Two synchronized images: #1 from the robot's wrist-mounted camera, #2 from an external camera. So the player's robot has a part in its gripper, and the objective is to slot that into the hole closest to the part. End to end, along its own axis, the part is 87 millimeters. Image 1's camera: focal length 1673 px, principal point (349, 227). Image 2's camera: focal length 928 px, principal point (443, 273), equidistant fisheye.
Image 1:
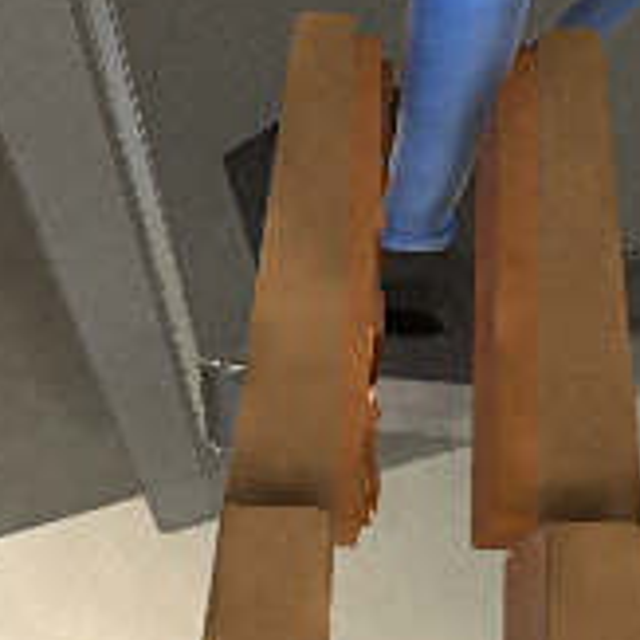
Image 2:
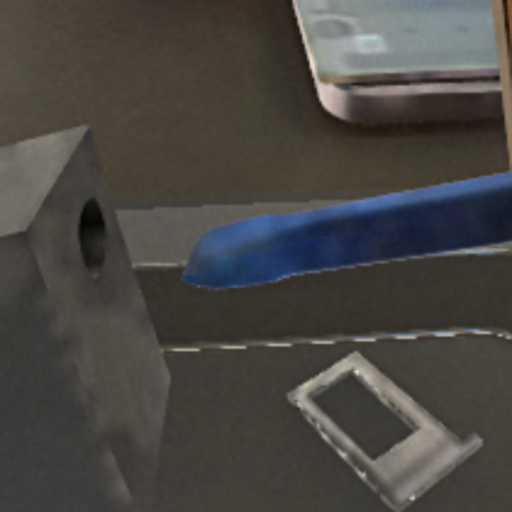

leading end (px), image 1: (404, 242)
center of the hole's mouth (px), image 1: (405, 308)
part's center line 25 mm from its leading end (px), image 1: (425, 151)
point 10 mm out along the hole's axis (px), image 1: (411, 282)
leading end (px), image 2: (186, 262)
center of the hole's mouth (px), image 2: (93, 236)
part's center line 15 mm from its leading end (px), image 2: (353, 230)
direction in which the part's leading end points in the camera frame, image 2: [-0.98, 0.19, -0.08]
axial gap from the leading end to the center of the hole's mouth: 7.0 mm
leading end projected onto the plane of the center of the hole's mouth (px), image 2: (111, 279)
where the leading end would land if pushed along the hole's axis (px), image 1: (400, 261)
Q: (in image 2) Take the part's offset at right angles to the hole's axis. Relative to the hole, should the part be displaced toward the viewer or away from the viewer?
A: Toward the viewer
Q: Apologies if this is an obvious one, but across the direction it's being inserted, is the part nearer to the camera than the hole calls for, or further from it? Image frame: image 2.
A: further
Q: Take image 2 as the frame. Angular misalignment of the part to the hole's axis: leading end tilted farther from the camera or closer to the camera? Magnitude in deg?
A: 0 degrees
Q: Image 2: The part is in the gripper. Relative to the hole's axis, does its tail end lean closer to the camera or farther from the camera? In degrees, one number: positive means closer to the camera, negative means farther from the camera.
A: 0
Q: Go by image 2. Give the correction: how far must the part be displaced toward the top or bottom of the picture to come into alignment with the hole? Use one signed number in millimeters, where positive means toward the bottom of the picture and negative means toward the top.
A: -4.0 mm
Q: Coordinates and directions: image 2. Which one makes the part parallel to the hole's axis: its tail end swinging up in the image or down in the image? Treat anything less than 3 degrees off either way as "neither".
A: neither
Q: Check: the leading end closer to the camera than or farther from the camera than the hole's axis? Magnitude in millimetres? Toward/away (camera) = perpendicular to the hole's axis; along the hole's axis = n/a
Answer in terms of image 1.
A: 4.6 mm farther
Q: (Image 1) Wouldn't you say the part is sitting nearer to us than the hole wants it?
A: No
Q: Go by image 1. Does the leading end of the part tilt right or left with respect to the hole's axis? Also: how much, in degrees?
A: 1 degree left
